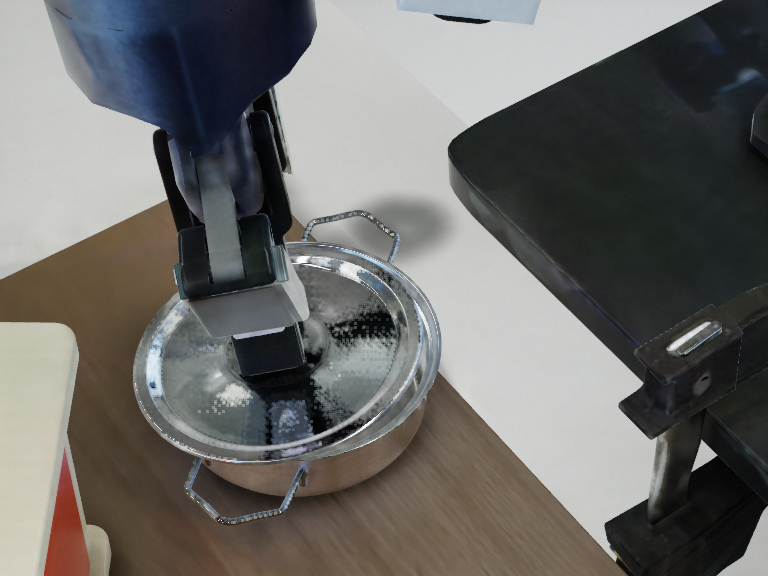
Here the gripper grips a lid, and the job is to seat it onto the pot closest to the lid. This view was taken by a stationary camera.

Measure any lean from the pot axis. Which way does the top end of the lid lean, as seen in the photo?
Left

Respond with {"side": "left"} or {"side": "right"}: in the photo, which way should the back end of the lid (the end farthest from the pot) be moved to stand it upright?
{"side": "right"}

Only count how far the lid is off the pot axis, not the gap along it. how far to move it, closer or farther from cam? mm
farther, 12 mm

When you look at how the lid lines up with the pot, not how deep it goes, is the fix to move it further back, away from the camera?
Yes

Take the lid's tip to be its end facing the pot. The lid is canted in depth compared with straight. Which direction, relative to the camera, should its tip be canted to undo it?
Away from the camera

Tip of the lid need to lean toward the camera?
No
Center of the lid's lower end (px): [278, 355]
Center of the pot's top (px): [296, 345]
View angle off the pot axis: 41.3 deg
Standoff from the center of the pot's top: 10 mm
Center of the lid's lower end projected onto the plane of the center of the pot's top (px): [280, 374]
